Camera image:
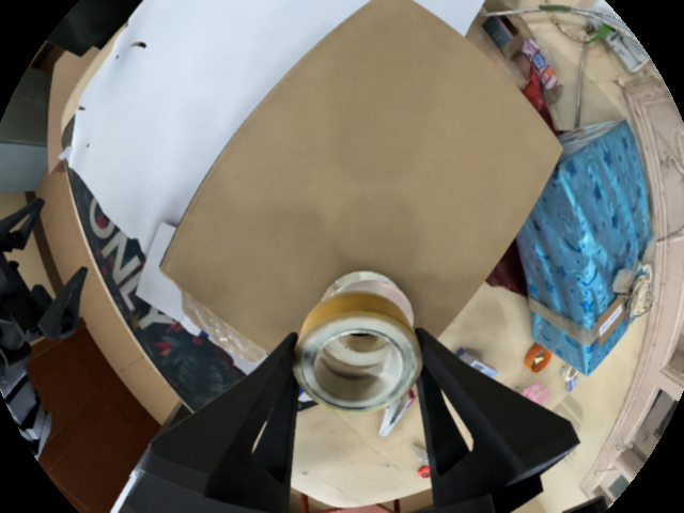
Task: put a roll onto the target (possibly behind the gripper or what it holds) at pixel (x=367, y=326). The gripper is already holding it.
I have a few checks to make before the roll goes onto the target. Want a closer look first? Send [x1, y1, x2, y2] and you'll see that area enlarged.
[210, 190, 440, 420]
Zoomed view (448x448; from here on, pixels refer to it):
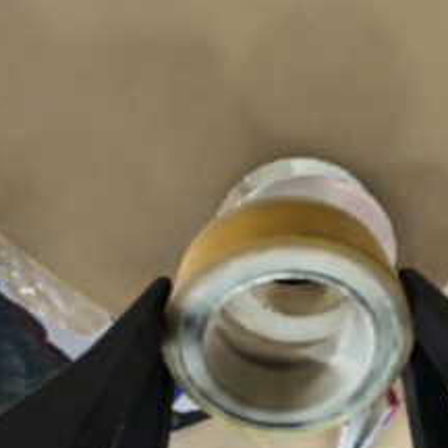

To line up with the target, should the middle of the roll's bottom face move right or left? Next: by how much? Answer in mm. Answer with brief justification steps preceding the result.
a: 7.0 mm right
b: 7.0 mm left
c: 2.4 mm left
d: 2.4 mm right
Leading end at (285, 295), target at (305, 266)
Gap along the axis ≈ 20.9 mm
Pushed straight on, it lands at (278, 257)
Its miss has a component of 24.9 px left
Scale that way ≈ 3.57 px/mm
Offset = 24.9 / 3.57 = 7.0 mm
Final answer: a

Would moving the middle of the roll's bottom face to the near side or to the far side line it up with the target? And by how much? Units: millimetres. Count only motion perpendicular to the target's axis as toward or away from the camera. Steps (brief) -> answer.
Leading end at (285, 295), target at (305, 266)
Gap along the axis ≈ 20.9 mm
Pushed straight on, it lands at (278, 257)
Its miss has a component of 14.8 px to the near side
Scale that way ≈ 3.14 px/mm
Offset = 14.8 / 3.14 = 4.7 mm
Final answer: far side, 4.7 mm

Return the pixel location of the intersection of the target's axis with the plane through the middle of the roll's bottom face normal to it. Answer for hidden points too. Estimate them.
(316, 304)
